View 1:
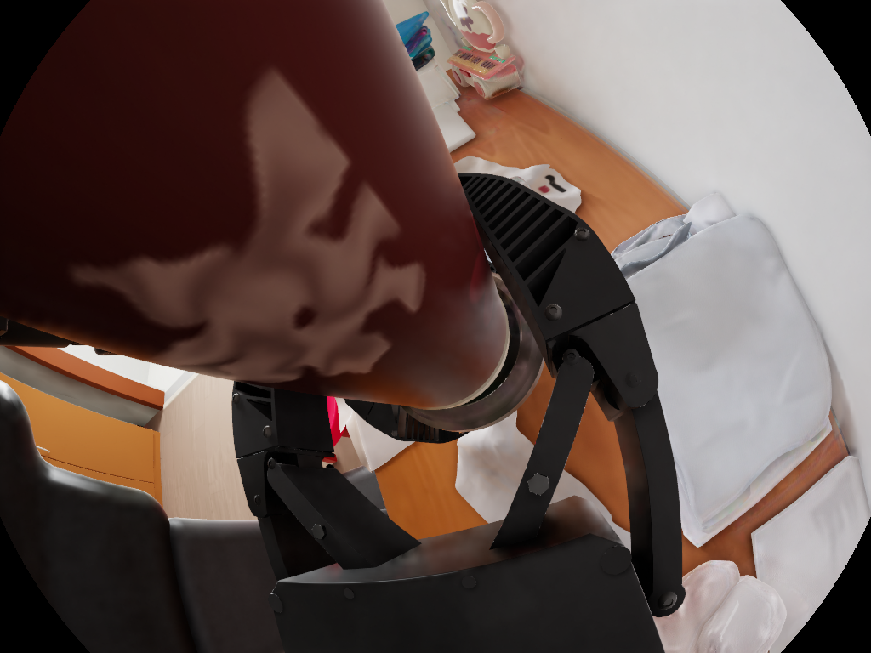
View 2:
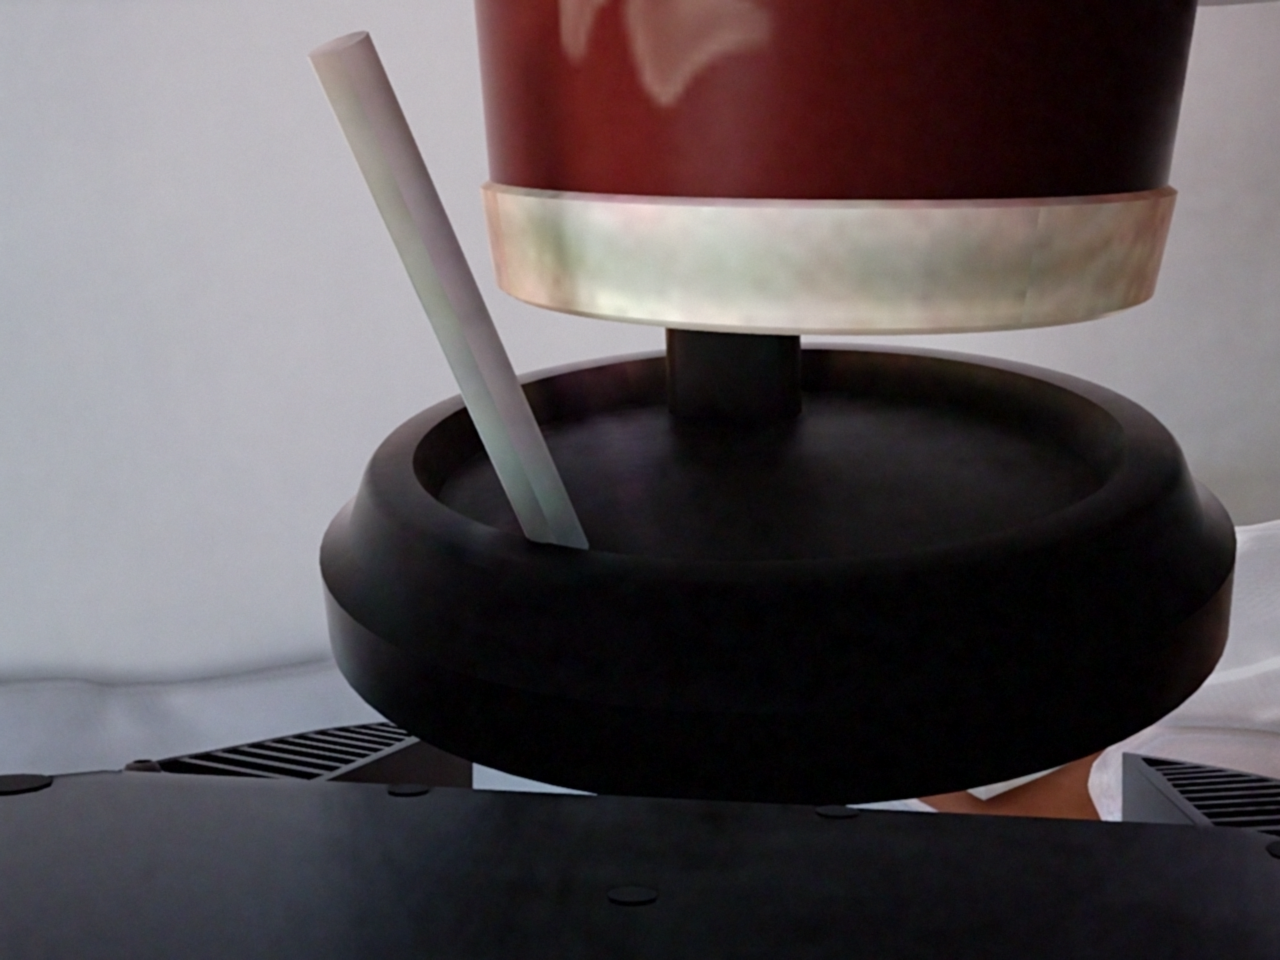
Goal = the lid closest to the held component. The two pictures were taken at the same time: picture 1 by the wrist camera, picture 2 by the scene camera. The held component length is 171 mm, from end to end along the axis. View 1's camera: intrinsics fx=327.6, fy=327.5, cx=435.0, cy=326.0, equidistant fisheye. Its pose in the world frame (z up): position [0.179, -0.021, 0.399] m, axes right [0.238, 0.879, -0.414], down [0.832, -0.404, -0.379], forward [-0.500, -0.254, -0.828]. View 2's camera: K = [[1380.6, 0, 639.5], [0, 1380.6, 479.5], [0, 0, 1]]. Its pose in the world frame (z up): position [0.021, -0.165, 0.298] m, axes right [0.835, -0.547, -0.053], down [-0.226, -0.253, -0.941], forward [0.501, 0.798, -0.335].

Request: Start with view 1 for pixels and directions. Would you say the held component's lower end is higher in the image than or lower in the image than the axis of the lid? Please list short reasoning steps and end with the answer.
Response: Leading end at (441, 340), lid at (453, 339)
Gap along the axis ≈ 14.9 mm
Pushed straight in, it lands at (453, 350)
Its miss has a component of 10.9 px toward the bottom of the picture
Scale that way ≈ 1.84 px/mm
Offset = 10.9 / 1.84 = 5.9 mm
Answer: lower
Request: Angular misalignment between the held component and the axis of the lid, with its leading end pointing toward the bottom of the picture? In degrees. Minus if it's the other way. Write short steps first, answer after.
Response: Leading end at (441, 340)
50 mm back along its center line: (389, 298)
If it were straight, that would be at (383, 290)
The difference has a component of 9.5 px toward the bottom of the picture
At about 2.56 px/mm, that's 9.5 / 2.56 = 3.7 mm
Its tail end leans asin(3.7 / 50) = 4° that way, so its leading end points toward the top of the picture
Answer: -4
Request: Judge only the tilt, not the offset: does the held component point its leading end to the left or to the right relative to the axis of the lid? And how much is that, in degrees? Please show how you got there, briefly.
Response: Leading end at (441, 340)
50 mm back along its center line: (389, 298)
If it were straight, that would be at (383, 290)
The difference has a component of 7.1 px to the right
At about 2.57 px/mm, that's 7.1 / 2.57 = 2.8 mm
Its tail end leans asin(2.8 / 50) = 3° that way, so its leading end points to the left
Answer: left, 3°
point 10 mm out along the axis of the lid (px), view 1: (446, 332)
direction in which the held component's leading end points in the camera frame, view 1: [0.36, 0.32, 0.88]
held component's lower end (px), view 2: (815, 286)
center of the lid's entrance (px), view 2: (761, 434)
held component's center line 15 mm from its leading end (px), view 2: (820, 132)
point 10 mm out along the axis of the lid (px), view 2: (759, 340)
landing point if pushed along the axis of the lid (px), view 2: (816, 427)
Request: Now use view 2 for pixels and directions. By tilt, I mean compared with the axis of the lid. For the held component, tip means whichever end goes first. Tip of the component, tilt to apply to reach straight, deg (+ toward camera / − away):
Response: -5°
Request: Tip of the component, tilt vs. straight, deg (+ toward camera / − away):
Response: 5°
